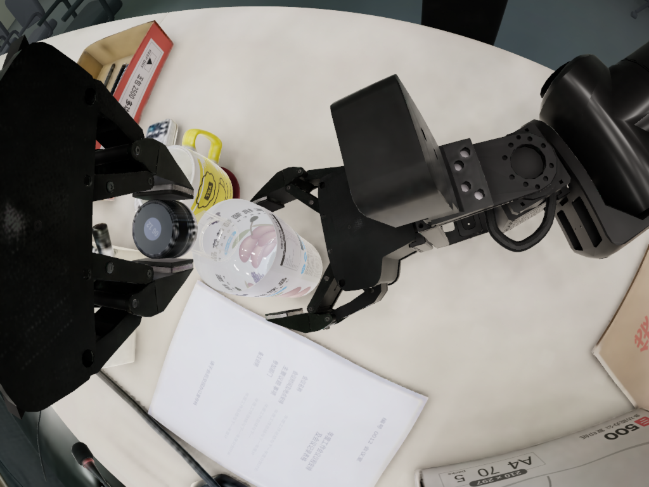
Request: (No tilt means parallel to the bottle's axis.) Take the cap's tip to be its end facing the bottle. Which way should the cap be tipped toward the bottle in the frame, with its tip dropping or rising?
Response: dropping
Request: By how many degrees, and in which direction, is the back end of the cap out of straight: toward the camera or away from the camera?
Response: 8°, toward the camera
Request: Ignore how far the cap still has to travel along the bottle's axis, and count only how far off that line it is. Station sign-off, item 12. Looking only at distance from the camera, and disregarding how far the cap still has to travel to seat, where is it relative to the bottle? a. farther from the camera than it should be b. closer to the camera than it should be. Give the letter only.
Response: a
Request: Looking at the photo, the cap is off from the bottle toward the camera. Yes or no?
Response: No
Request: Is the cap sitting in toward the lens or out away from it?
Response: out
